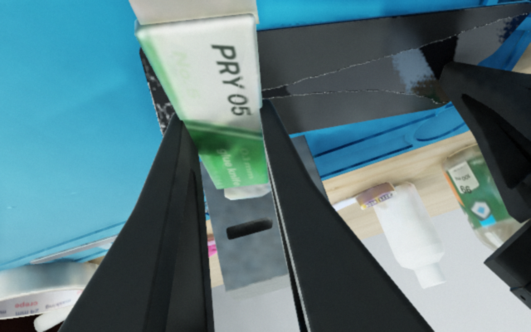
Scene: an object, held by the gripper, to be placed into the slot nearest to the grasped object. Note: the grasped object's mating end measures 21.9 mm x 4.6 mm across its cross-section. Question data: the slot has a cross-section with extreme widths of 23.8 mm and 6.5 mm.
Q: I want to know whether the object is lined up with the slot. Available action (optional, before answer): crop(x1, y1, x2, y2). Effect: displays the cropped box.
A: crop(150, 70, 320, 240)
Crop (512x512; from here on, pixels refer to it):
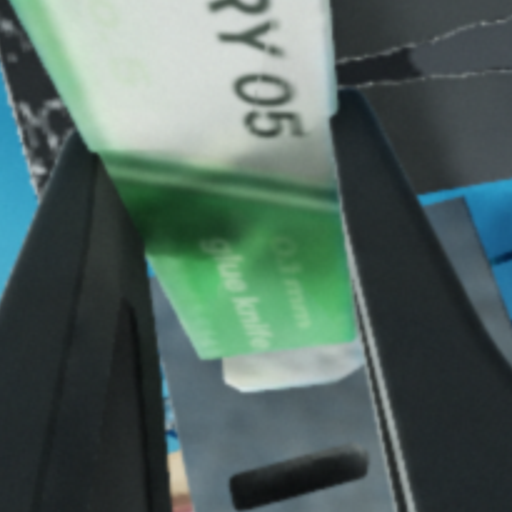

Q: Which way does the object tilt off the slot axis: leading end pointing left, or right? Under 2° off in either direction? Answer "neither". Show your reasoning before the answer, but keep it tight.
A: Leading end at (293, 386)
50 mm back along its center line: (252, 222)
If it were straight, that would be at (254, 220)
The difference has a component of 2.7 px left
At about 9.48 px/mm, that's 2.7 / 9.48 = 0.3 mm
Its rear end leans asin(0.3 / 50) = 0° that way
=> neither

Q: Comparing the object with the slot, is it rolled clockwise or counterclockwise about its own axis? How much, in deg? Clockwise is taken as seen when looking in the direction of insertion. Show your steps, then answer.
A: Across its leading end, its midline runs from (244, 393) to (343, 379)
Matched to the slot, that would run from (245, 399) to (342, 373)
So it's rolled about 7° clockwise
=> 7° clockwise

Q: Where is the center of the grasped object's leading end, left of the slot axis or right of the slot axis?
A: right

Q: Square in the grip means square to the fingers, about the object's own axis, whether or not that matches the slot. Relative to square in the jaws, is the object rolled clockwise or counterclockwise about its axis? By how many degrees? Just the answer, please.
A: 0°

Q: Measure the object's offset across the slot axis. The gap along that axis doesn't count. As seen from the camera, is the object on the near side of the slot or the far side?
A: far
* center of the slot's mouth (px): (300, 475)
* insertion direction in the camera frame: [0.04, 0.43, 0.90]
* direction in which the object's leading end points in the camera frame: [0.04, 0.43, 0.90]
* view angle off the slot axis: 16°
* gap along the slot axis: 23.6 mm
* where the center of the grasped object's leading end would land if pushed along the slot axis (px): (305, 436)
